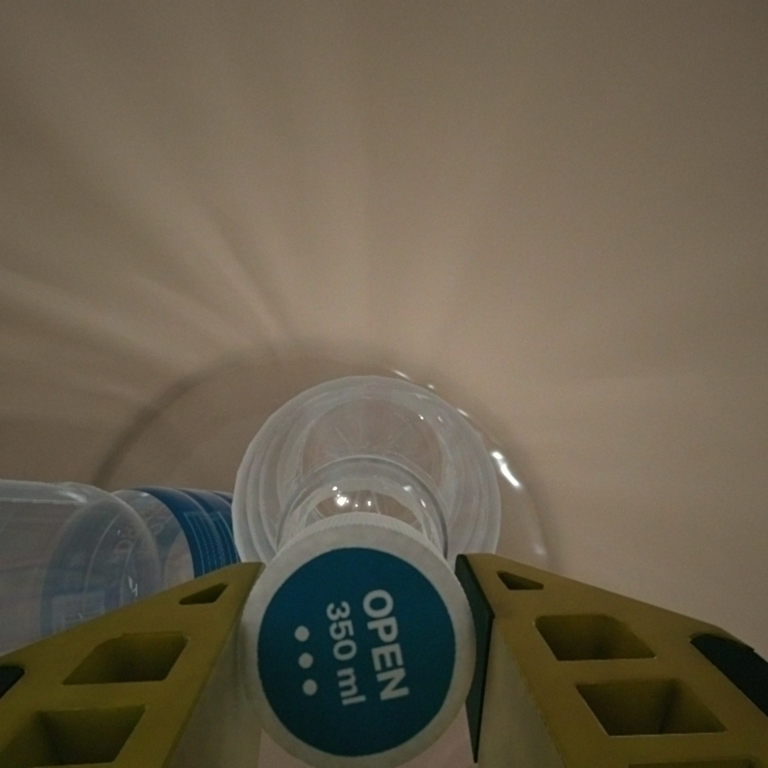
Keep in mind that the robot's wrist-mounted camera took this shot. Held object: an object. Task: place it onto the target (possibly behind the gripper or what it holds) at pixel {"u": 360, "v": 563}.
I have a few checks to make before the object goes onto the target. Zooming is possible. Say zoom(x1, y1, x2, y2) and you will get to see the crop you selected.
zoom(140, 328, 580, 768)
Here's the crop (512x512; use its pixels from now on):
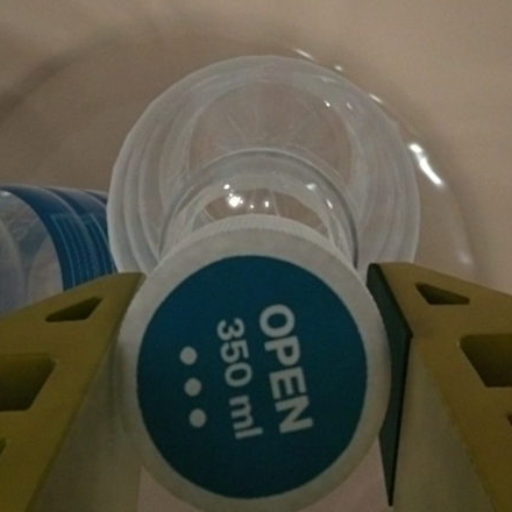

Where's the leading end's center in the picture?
(254, 336)

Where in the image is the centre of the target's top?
(256, 273)

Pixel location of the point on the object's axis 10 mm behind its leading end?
(253, 360)

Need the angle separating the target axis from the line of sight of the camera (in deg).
14.7°

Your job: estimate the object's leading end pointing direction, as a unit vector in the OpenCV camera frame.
[-0.03, 0.13, 0.99]

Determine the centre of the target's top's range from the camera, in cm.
9.4 cm

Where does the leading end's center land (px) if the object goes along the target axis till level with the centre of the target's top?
(255, 327)

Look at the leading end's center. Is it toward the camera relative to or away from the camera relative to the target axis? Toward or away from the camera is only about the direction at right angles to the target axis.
away

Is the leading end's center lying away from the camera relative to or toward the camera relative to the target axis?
away

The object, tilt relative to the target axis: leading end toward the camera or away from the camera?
away
